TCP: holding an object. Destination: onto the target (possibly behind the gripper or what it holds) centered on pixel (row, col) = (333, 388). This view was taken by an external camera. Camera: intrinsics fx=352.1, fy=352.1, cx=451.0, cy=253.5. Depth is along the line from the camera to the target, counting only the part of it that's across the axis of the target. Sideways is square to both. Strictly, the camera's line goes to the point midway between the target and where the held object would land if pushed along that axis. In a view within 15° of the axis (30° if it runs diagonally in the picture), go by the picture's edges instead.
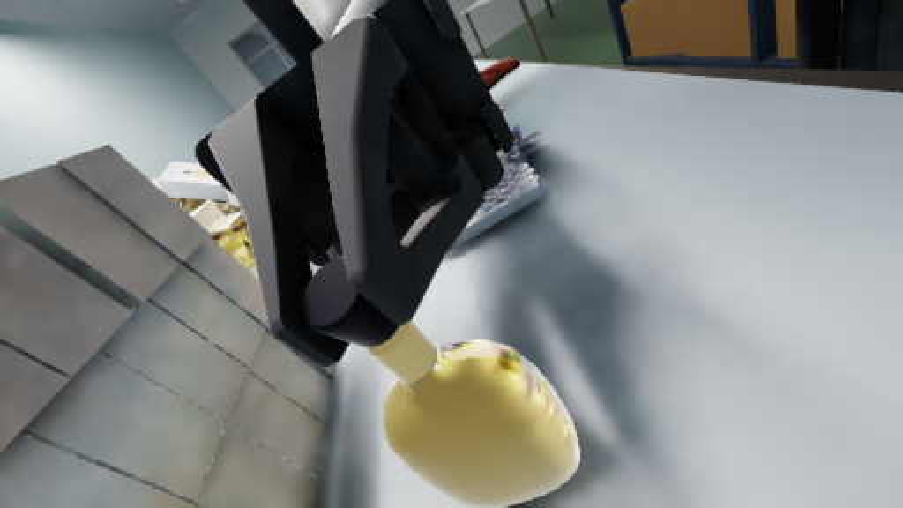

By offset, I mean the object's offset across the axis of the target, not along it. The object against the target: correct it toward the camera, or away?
away
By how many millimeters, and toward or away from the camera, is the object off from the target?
1.2 mm toward the camera.
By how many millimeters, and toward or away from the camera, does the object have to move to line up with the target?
1.2 mm away from the camera.
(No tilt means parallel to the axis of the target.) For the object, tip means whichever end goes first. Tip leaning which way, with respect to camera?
Away from the camera.
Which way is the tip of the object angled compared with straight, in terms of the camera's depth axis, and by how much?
Away from the camera, 21°
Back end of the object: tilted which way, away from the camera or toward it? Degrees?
Toward the camera, 21°
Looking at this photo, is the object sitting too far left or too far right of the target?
It's sitting too far right.
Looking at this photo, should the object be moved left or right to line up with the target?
It should be moved left.
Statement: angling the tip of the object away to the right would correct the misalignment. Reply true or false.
false
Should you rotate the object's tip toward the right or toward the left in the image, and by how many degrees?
Toward the left, 13°
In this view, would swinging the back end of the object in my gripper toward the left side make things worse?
Yes
